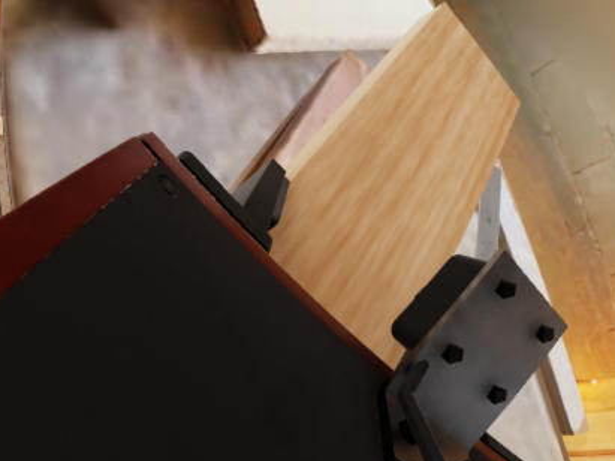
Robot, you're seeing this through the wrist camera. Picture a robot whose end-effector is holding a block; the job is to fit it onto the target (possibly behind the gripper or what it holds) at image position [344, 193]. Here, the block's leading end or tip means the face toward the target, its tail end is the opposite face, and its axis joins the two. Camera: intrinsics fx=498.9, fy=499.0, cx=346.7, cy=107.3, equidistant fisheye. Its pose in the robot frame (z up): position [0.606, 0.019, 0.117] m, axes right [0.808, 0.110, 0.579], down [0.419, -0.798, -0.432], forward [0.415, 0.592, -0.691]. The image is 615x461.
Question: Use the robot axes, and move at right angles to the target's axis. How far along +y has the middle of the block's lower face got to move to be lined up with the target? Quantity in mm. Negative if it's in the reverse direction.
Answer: 4.7

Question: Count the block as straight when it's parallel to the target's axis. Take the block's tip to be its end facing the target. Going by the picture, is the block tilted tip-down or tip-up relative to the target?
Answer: tip-up

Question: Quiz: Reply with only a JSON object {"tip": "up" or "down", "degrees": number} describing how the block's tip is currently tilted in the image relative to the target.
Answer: {"tip": "up", "degrees": 4.3}

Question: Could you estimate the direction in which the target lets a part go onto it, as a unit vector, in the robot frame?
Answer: [0.00, 0.00, -1.00]

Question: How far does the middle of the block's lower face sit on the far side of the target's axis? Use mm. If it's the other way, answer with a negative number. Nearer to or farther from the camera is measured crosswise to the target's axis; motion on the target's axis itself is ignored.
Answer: -4.0

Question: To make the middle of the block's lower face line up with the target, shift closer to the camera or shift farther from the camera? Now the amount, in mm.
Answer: farther, 4.0 mm

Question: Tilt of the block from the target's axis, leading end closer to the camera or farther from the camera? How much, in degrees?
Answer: farther, 1.2°

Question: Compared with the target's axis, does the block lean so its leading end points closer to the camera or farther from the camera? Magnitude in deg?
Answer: farther, 1.2°

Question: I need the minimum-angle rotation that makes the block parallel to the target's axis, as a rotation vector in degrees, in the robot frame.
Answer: [-4, -2, 0]

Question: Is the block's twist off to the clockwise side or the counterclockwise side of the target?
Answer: clockwise

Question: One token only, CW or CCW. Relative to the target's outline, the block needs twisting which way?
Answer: CCW

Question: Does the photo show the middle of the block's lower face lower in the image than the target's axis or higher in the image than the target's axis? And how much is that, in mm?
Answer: lower, 2.7 mm

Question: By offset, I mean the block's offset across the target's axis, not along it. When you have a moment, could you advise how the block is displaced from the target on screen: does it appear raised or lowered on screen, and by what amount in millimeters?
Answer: Lowered, 2.7 mm

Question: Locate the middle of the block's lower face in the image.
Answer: [384, 178]

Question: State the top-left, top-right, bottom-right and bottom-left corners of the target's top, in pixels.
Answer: [348, 47], [438, 131], [338, 385], [190, 288]

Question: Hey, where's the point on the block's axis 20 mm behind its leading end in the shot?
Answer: [415, 166]

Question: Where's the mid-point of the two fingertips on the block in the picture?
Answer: [333, 278]

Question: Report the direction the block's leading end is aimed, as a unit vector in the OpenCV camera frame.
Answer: [-0.60, 0.36, 0.72]

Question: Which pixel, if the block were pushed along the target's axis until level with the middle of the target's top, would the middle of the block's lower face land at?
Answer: [341, 201]

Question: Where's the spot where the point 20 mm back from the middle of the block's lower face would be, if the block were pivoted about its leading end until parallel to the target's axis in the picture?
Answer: [414, 162]
